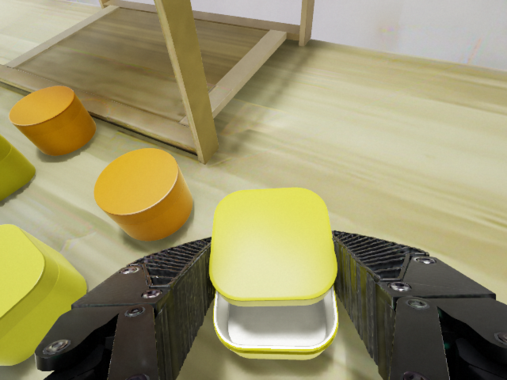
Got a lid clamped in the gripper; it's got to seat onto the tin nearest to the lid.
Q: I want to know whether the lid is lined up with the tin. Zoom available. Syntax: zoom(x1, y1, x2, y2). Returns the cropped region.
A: zoom(150, 100, 430, 380)
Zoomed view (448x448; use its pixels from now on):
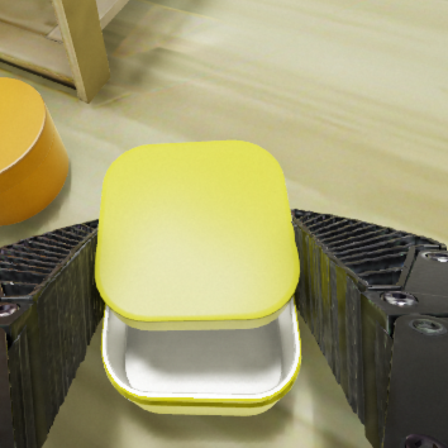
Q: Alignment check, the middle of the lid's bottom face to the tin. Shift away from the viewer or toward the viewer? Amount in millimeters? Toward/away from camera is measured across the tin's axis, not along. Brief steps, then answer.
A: Lower end at (194, 235), tin at (198, 292)
Gap along the axis ≈ 0.8 mm
Pushed straight on, it lands at (194, 236)
Its miss has a component of 56.7 px away from the viewer
Scale that way ≈ 3.28 px/mm
Offset = 56.7 / 3.28 = 17.3 mm
=> Toward, 17.3 mm
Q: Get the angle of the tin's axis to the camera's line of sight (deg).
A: 17 deg
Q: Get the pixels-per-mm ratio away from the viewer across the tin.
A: 3.6
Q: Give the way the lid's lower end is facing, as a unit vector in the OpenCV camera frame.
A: [0.09, 0.57, 0.82]
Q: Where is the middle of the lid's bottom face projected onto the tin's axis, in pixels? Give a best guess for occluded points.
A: (197, 292)
